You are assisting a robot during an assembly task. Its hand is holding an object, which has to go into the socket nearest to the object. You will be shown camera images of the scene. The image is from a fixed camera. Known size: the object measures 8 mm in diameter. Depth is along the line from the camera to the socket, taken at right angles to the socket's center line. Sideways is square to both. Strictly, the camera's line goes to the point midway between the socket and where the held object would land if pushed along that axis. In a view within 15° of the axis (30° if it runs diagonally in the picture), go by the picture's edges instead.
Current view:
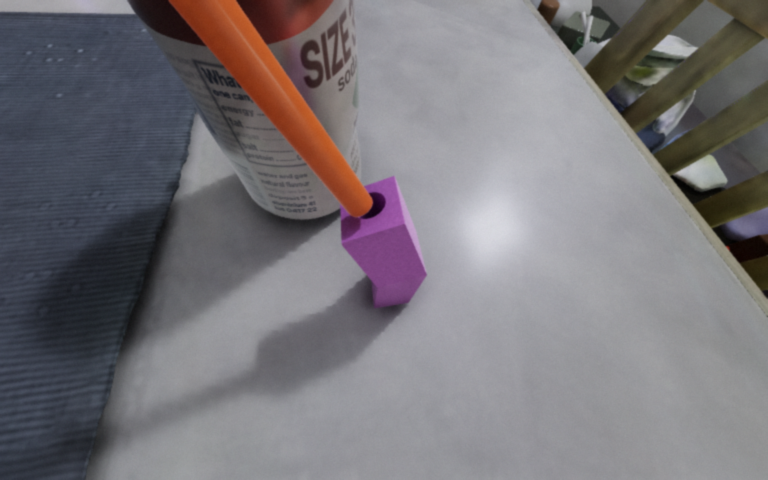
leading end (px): [360, 206]
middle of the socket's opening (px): [369, 205]
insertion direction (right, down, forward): [0.31, 0.54, 0.78]
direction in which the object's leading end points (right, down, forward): [0.41, 0.53, 0.75]
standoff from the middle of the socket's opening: 4.0 mm
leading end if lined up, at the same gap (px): [364, 196]
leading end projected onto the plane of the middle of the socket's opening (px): [365, 214]
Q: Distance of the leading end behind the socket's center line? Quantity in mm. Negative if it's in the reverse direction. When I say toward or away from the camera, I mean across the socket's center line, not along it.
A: -2.9
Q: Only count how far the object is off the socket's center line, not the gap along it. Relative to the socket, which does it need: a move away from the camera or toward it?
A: away
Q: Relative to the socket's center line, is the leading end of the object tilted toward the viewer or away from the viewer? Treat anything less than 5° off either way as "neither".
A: neither
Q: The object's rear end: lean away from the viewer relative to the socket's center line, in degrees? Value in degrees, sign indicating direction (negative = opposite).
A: 3
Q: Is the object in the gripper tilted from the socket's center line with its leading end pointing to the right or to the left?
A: right
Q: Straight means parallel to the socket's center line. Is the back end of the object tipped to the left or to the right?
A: left
